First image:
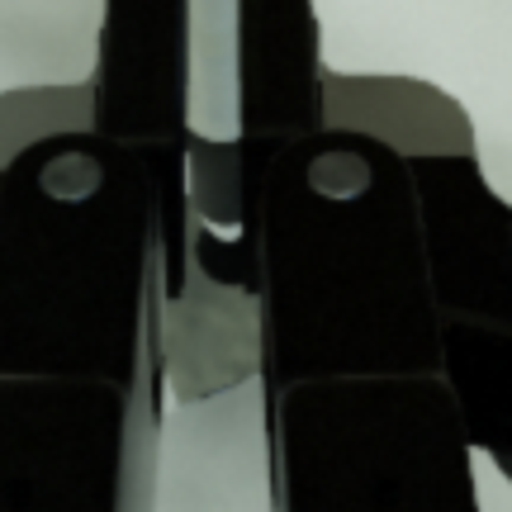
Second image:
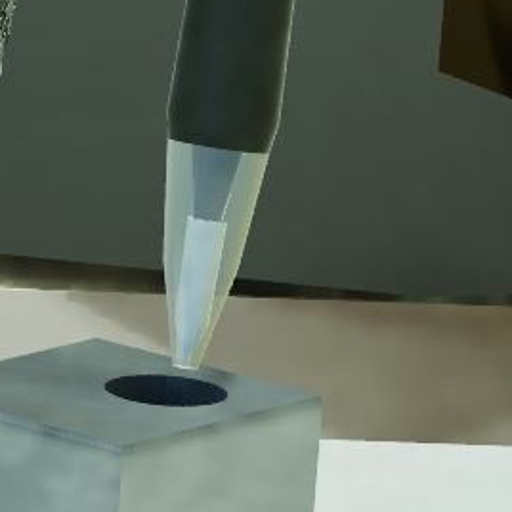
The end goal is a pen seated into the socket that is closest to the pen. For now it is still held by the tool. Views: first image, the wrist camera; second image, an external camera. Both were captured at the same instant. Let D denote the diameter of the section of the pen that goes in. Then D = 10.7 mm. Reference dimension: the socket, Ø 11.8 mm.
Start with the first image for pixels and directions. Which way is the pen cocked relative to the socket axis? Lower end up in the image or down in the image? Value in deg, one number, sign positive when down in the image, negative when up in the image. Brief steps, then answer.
Lower end at (229, 233)
50 mm back along its center line: (223, 133)
If it were straight, that would be at (260, 187)
The difference has a component of 54.6 px up in the image
At about 7.43 px/mm, that's 54.6 / 7.43 = 7.3 mm
Its upper end leans asin(7.3 / 50) = 8° that way, so its lower end points down in the image
So: 8
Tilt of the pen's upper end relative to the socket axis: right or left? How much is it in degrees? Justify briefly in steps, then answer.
Lower end at (229, 233)
50 mm back along its center line: (223, 133)
If it were straight, that would be at (260, 187)
The difference has a component of 36.3 px left
At about 7.49 px/mm, that's 36.3 / 7.49 = 4.8 mm
Its upper end leans asin(4.8 / 50) = 6° that way, so its lower end points right
So: Left, 6°
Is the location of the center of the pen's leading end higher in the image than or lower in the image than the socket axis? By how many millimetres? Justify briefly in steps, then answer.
Lower end at (229, 233), socket at (232, 249)
Gap along the axis ≈ 2.0 mm
Pushed straight in, it lands at (228, 234)
Its miss has a component of 14.3 px up in the image
Scale that way ≈ 6.2 px/mm
Offset = 14.3 / 6.2 = 2.3 mm
So: Higher, 2.3 mm
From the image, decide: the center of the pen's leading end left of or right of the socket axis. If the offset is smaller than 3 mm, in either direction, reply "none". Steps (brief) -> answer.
Lower end at (229, 233), socket at (232, 249)
Gap along the axis ≈ 2.0 mm
Pushed straight in, it lands at (228, 234)
Its miss has a component of 4.2 px left
Scale that way ≈ 6.19 px/mm
Offset = 4.2 / 6.19 = 0.7 mm
So: none
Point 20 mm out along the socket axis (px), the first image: (243, 234)
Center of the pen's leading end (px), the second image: (184, 367)
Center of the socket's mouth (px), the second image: (166, 390)
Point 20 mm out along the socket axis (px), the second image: (181, 186)
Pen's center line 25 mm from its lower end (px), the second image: (224, 108)
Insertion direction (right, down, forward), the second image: [-0.07, 0.98, 0.20]
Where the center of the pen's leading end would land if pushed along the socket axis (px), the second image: (183, 387)
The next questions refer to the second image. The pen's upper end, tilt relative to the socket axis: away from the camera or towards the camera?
Away
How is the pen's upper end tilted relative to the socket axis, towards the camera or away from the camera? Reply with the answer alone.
Away
